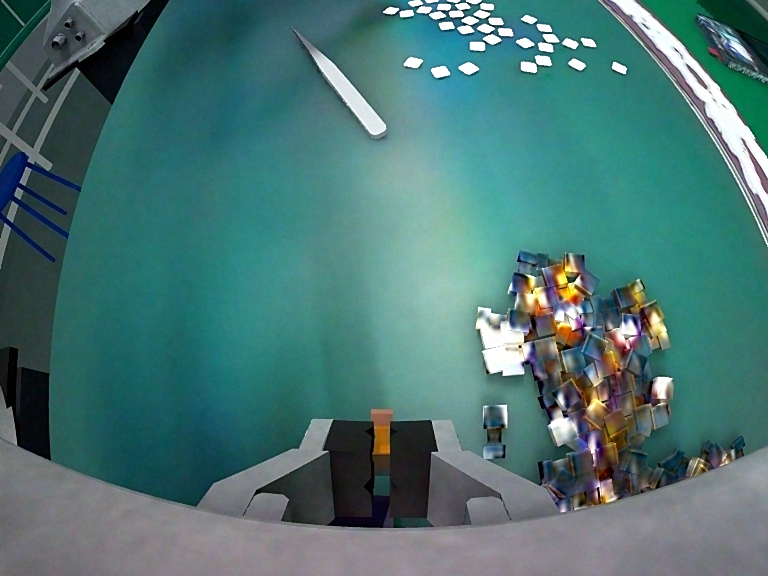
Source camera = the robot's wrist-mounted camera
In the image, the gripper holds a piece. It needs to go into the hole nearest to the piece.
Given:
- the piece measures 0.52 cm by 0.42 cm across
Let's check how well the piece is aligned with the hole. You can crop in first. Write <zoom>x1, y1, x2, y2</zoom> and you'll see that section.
<zoom>260, 330, 480, 550</zoom>
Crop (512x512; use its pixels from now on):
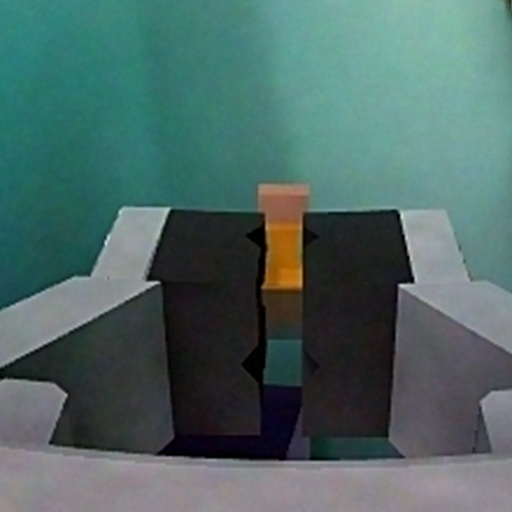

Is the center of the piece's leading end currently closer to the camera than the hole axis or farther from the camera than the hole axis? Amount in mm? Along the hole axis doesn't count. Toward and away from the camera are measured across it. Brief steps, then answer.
Leading end at (284, 327), hole at (225, 462)
Gap along the axis ≈ 16.3 mm
Pushed straight in, it lands at (287, 448)
Its miss has a component of 11.8 px farther from the camera
Scale that way ≈ 4.75 px/mm
Offset = 11.8 / 4.75 = 2.5 mm
Final answer: 2.5 mm farther

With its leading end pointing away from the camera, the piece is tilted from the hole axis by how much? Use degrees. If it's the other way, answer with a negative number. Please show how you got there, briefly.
If it were straight, the piece would be seen about 64° from end-on
It's seen about 51° from end-on
Its back end leans 64 - 51 = 13° closer to the camera, so its leading end points farther from the camera
Final answer: 13
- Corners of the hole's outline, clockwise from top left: (205, 448), (255, 453), (246, 477), (194, 471)
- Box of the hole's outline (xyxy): [194, 448, 255, 477]
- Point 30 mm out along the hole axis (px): (212, 220)
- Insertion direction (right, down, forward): [0.02, 1.00, -0.04]
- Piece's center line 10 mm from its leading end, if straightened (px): (282, 243)
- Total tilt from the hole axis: 12°
